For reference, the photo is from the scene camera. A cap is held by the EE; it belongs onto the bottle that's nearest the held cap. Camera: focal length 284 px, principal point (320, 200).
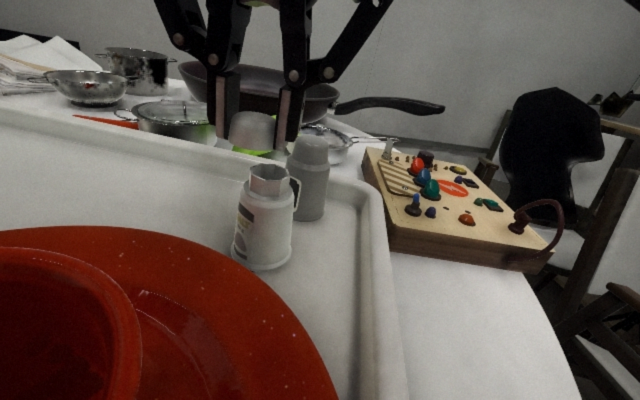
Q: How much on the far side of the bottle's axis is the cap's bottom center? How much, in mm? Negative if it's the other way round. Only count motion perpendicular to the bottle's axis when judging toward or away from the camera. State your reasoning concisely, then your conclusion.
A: Bottom at (254, 141), bottle at (270, 171)
Gap along the axis ≈ 14.2 mm
Pushed straight on, it lands at (252, 161)
Its miss has a component of 8.2 px to the far side
Scale that way ≈ 0.65 px/mm
Offset = 8.2 / 0.65 = 12.6 mm
=> 12.6
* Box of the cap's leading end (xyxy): [227, 133, 279, 150]
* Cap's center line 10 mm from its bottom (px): (255, 126)
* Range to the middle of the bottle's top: 18.6 cm
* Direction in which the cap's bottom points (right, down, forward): [-0.19, 0.86, 0.48]
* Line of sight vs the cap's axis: 71°
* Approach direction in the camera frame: [-0.18, 0.85, 0.50]
